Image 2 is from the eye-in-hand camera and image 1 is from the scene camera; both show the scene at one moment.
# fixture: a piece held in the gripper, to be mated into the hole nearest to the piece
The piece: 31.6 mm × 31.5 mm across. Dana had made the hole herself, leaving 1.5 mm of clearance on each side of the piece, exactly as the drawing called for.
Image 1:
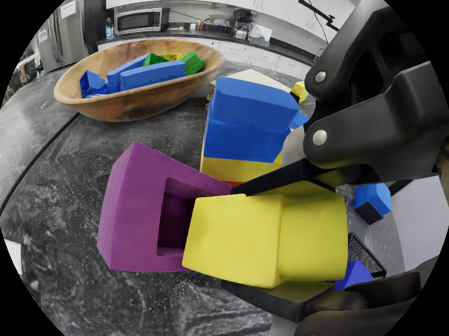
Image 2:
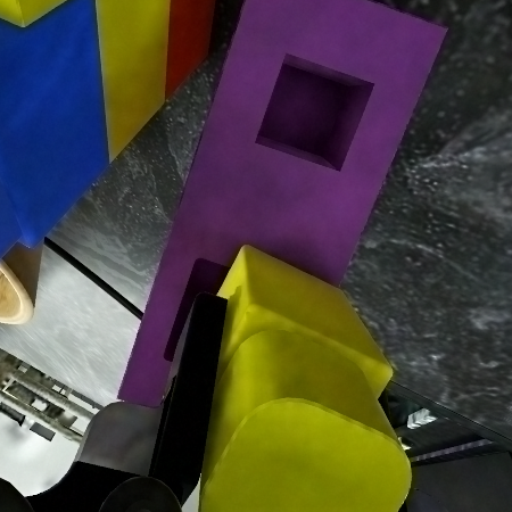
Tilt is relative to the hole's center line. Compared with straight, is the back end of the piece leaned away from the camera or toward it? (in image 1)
Away from the camera
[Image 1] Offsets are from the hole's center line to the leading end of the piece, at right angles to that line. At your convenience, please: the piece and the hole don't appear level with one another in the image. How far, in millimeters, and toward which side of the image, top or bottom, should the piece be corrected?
Toward the top, 7 mm
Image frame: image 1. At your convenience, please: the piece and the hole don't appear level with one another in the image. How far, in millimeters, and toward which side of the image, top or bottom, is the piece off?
Toward the bottom, 7 mm
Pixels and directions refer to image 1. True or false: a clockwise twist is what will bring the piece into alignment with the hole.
False
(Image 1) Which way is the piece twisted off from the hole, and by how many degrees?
Clockwise, 8°
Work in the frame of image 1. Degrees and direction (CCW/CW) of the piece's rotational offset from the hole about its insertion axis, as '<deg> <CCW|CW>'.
8 CW
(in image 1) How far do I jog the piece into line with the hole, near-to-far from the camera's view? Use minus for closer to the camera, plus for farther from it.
-9 mm
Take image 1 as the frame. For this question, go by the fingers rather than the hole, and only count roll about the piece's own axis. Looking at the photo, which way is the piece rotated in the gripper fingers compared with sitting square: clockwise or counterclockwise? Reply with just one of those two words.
clockwise
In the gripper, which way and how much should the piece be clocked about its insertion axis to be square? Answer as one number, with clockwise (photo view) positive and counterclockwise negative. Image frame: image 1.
-6°
